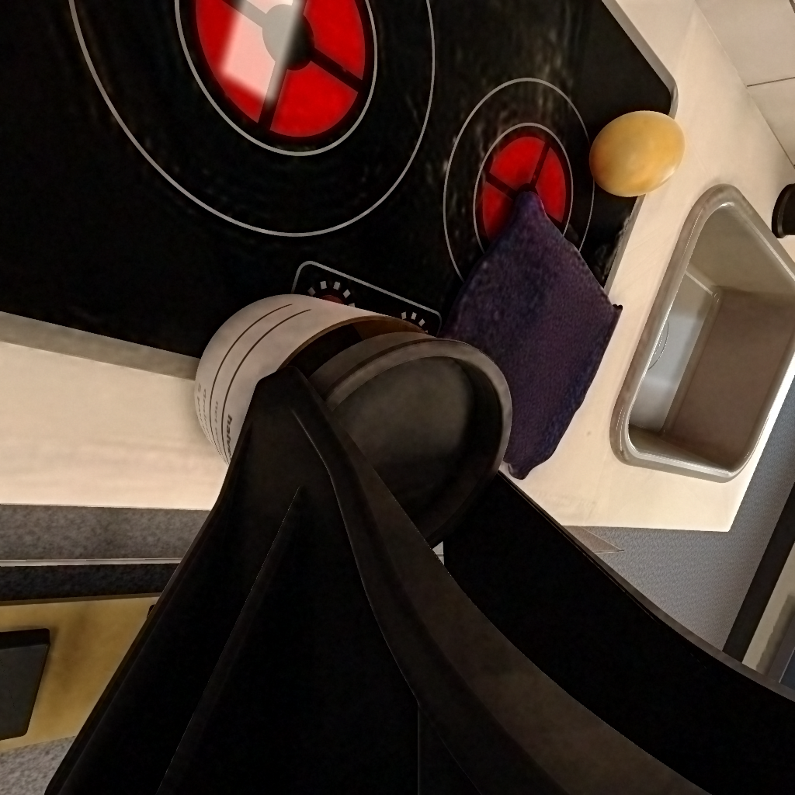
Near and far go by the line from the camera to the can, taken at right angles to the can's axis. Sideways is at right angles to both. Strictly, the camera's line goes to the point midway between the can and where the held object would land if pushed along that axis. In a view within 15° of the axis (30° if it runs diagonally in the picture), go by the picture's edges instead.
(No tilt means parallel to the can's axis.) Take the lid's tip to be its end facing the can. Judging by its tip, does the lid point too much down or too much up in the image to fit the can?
up
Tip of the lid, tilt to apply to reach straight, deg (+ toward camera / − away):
-5.0°
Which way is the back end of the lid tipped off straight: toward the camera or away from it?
The back end is tipped away from the camera.
